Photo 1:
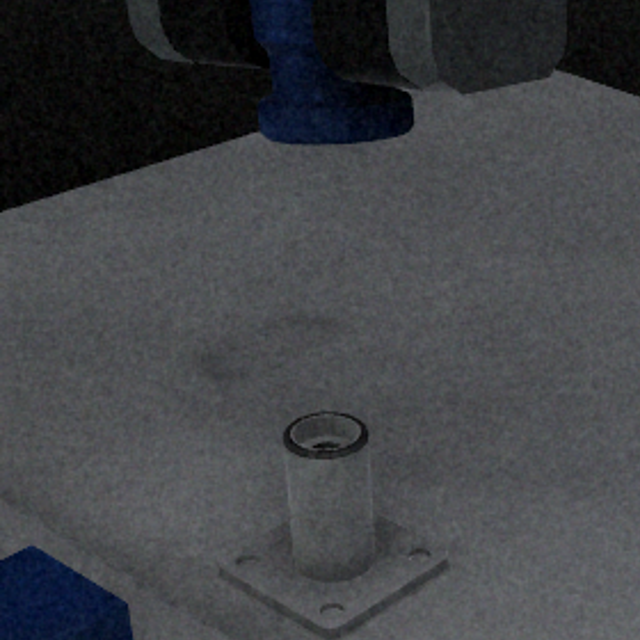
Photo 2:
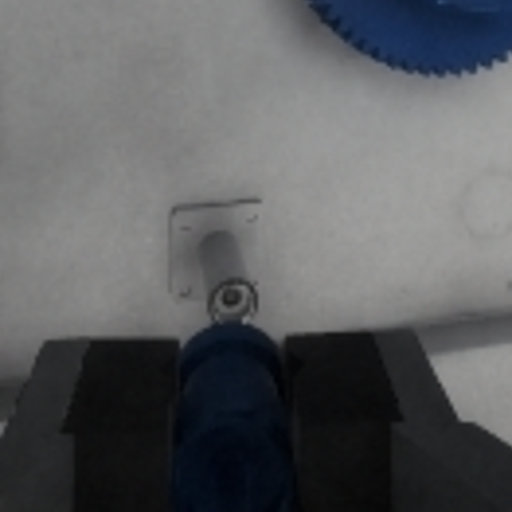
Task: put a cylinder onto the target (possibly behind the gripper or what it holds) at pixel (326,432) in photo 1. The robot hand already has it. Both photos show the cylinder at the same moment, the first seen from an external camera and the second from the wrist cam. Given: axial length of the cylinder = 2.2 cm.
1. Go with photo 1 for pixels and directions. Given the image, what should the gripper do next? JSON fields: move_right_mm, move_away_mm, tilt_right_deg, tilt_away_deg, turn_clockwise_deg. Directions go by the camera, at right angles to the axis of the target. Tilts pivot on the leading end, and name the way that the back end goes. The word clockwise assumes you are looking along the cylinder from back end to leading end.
{"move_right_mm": -2.9, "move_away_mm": -10.4, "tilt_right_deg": 3, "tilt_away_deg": -11, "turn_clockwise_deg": 0}
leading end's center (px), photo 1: (338, 132)
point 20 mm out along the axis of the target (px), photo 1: (314, 247)
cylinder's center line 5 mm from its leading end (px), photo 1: (332, 79)
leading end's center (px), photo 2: (229, 380)
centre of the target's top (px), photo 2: (234, 305)
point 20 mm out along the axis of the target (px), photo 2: (262, 399)
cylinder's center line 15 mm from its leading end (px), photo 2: (230, 481)
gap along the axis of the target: 27 mm
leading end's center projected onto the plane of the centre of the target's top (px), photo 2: (198, 254)
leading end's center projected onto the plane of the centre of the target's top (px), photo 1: (352, 379)

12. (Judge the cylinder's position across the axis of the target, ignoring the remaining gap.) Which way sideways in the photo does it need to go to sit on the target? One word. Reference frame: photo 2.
right
